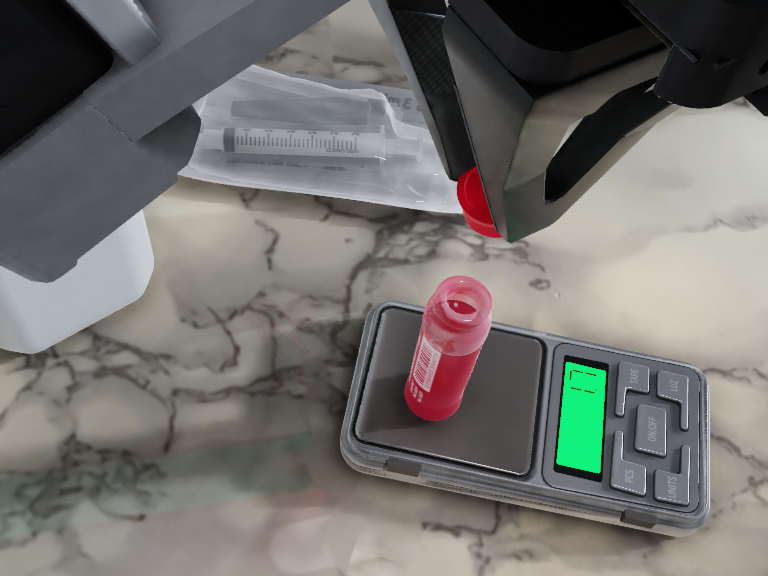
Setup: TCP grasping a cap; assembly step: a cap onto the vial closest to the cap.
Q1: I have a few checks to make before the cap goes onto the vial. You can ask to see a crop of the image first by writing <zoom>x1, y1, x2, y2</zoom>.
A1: <zoom>380, 150, 610, 380</zoom>
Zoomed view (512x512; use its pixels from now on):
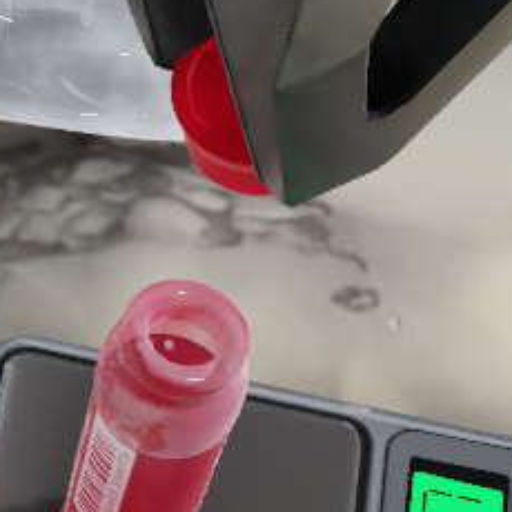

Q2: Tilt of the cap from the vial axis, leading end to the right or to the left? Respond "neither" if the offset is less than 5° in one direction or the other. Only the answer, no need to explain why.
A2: right

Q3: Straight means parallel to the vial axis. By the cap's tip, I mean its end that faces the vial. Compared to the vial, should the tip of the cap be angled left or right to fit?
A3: Left.

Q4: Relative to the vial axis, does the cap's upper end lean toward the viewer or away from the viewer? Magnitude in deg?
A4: toward, 10.3°

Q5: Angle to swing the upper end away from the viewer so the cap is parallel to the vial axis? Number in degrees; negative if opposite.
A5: 10.3

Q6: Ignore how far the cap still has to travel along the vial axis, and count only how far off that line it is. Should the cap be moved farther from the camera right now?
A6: No
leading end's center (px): (260, 130)
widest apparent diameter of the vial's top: 131 px
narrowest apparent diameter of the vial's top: 108 px
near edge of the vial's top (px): (169, 383)
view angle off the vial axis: 33.4°
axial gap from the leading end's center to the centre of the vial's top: 35 mm
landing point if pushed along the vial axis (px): (202, 308)
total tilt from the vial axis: 13.7°
